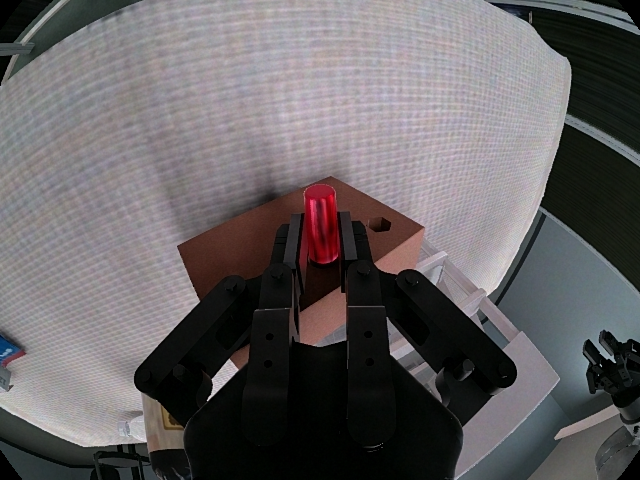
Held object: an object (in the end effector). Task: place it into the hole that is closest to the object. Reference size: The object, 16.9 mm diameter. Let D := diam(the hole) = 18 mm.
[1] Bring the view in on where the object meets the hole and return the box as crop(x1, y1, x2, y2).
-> crop(260, 160, 390, 290)
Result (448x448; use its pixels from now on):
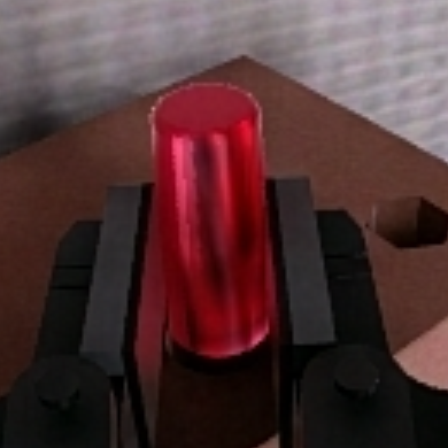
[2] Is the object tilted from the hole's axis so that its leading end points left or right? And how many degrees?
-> Left, 0.3°
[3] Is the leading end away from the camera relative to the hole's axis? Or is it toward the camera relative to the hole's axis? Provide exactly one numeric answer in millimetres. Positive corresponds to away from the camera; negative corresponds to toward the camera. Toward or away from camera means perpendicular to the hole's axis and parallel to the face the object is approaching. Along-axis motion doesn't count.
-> 2.3
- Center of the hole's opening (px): [219, 335]
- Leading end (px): [219, 320]
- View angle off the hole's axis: 45.8°
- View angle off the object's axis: 46.2°
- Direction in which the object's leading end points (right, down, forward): [0.06, 0.75, 0.65]
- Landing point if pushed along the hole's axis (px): [220, 325]
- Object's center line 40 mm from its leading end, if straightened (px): [203, 112]
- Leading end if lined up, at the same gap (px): [218, 330]
